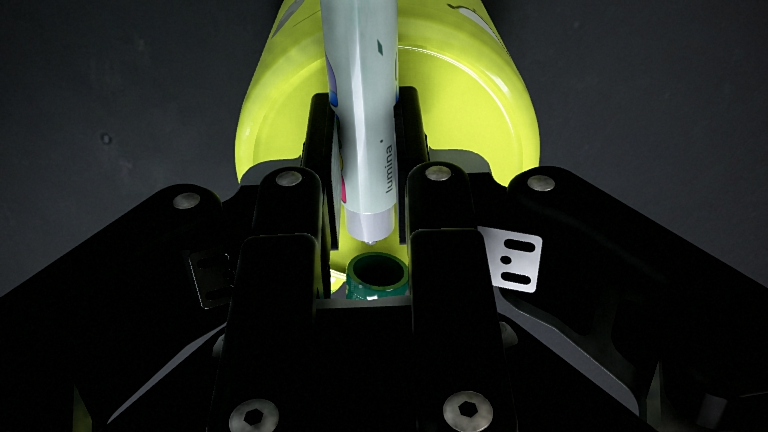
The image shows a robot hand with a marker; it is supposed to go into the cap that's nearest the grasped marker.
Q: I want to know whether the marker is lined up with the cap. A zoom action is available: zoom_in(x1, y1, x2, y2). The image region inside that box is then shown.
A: zoom_in(280, 80, 530, 330)
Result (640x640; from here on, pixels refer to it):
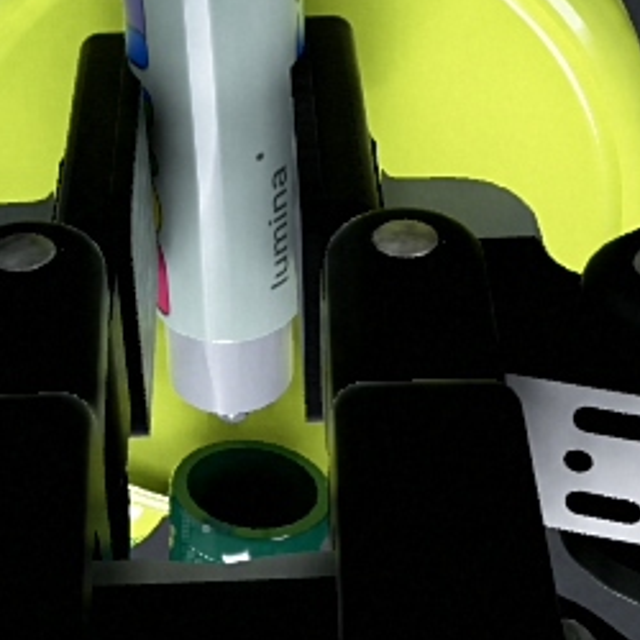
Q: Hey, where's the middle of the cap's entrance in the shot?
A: [252, 487]
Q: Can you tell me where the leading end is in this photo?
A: [232, 417]
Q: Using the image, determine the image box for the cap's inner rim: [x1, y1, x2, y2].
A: [186, 447, 317, 528]
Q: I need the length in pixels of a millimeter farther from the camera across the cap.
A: 5.4
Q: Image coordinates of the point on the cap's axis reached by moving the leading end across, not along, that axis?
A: [259, 434]
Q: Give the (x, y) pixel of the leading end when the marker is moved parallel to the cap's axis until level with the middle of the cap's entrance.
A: [226, 469]
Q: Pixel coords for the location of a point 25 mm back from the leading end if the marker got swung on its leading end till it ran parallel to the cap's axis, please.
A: [257, 220]
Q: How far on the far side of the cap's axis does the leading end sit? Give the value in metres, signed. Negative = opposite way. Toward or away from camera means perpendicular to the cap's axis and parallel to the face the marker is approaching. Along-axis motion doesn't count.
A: +0.0027
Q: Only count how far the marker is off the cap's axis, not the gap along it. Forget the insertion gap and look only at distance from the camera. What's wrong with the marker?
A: Too far from the camera.
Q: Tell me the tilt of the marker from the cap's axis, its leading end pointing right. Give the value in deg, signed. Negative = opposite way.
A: +7
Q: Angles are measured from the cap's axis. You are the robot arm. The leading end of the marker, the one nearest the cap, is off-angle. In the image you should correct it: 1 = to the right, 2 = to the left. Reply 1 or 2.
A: 2
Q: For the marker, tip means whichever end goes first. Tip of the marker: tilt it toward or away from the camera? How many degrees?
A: Toward, 12°
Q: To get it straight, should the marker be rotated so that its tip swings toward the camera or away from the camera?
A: Toward the camera
